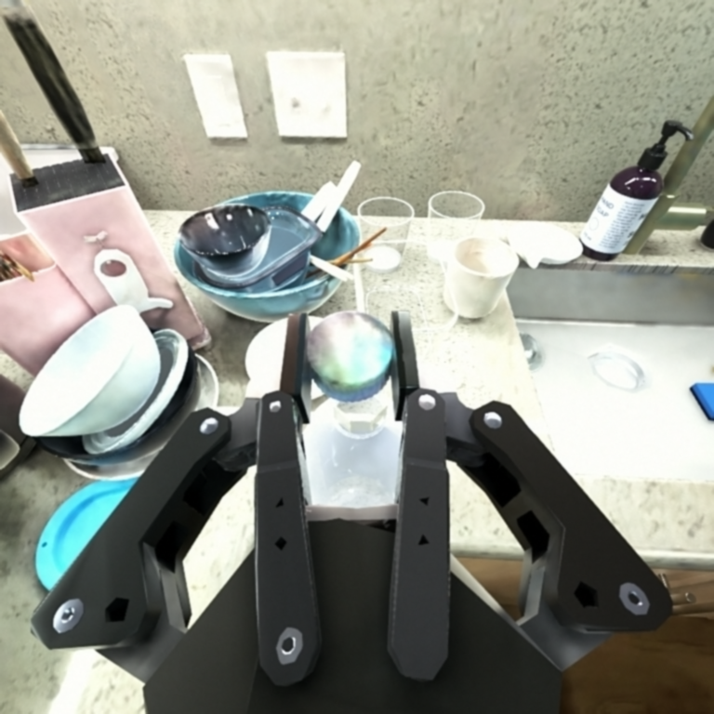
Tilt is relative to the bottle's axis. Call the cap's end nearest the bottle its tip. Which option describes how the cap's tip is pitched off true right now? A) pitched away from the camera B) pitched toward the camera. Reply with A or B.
A
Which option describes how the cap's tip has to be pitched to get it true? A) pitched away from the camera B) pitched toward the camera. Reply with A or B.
B
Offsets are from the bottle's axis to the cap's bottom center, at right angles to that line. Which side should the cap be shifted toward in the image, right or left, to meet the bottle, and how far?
Right, 4.0 mm
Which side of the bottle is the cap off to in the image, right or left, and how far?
Left, 4.0 mm
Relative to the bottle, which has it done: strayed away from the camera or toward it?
toward
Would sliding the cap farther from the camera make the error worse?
No
